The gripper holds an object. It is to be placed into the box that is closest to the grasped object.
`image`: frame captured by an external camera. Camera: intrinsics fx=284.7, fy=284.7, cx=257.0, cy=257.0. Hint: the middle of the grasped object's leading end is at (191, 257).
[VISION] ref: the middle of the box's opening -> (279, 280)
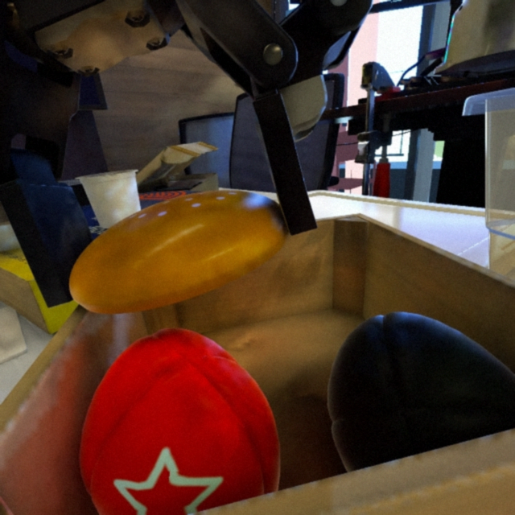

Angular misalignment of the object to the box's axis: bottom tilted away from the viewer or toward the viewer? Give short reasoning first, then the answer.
If it were straight, the object would be seen about 70° from end-on
It's seen about 73° from end-on
Its top leans 73 - 70 = 3° away from the viewer, so its bottom points toward the viewer
Final answer: Toward
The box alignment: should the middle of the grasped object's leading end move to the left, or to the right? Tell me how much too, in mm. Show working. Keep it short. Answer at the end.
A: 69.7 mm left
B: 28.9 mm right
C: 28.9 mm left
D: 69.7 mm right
Bottom at (191, 257), box at (279, 280)
Gap along the axis ≈ 9.0 mm
Pushed straight in, it lands at (195, 280)
Its miss has a component of 83.2 px to the left
Scale that way ≈ 2.88 px/mm
Offset = 83.2 / 2.88 = 28.9 mm
Final answer: B
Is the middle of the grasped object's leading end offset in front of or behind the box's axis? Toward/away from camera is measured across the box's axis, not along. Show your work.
Bottom at (191, 257), box at (279, 280)
Gap along the axis ≈ 9.0 mm
Pushed straight in, it lands at (195, 280)
Its miss has a component of 10.6 px away from the viewer
Scale that way ≈ 1.26 px/mm
Offset = 10.6 / 1.26 = 8.4 mm
Final answer: Behind
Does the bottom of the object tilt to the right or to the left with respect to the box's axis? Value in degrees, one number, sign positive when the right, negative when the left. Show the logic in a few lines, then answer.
Bottom at (191, 257)
20 mm back along its center line: (170, 200)
If it were straight, that would be at (180, 199)
The difference has a component of 10.8 px to the left
At about 3.17 px/mm, that's 10.8 / 3.17 = 3.4 mm
Its top leans asin(3.4 / 20) = 10° that way, so its bottom points to the right
Final answer: 10
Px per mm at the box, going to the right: 2.9
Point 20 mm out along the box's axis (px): (275, 223)
